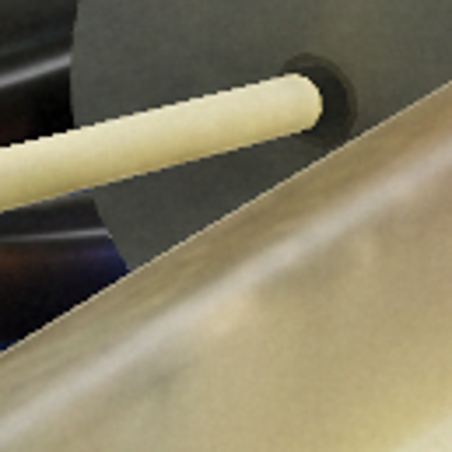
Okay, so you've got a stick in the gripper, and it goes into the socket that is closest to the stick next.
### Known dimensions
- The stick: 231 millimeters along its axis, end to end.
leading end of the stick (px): [297, 102]
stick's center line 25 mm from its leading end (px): [86, 162]
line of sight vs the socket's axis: 32°
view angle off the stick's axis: 34°
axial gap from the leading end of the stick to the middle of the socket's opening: 2.6 mm
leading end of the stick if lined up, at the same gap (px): [294, 105]
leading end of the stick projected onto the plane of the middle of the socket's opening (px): [318, 97]
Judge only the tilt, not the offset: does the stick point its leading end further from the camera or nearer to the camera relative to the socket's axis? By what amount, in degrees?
nearer, 2°
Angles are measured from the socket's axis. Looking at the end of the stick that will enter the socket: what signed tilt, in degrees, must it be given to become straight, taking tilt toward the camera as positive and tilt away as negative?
-2°
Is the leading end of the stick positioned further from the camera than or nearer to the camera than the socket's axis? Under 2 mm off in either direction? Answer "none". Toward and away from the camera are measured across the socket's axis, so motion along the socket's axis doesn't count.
none
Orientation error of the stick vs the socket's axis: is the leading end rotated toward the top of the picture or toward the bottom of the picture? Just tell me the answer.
up
